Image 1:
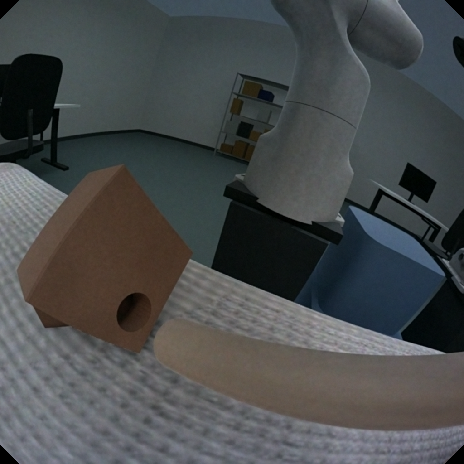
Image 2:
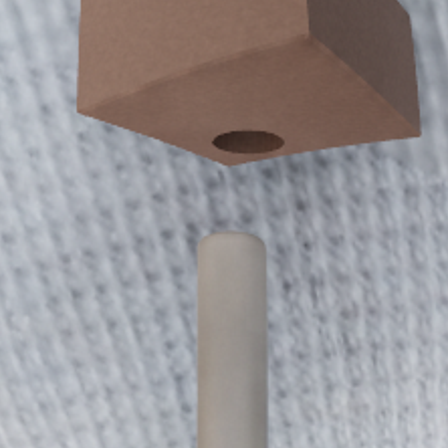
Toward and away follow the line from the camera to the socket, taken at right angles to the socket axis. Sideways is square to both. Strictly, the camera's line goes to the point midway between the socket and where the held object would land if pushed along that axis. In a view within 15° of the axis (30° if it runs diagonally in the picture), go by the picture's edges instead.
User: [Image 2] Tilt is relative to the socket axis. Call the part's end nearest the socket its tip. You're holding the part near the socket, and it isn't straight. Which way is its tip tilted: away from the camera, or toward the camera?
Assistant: away
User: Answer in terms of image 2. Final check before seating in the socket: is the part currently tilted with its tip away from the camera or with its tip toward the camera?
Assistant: It is tilted with its tip 8° away from the camera.
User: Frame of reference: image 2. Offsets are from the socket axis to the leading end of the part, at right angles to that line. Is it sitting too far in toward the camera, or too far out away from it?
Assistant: Too far in toward the camera
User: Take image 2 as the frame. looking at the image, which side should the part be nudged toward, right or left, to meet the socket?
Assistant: right
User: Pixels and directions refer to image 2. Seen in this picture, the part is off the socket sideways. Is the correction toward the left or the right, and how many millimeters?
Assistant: Toward the right, 4.3 mm
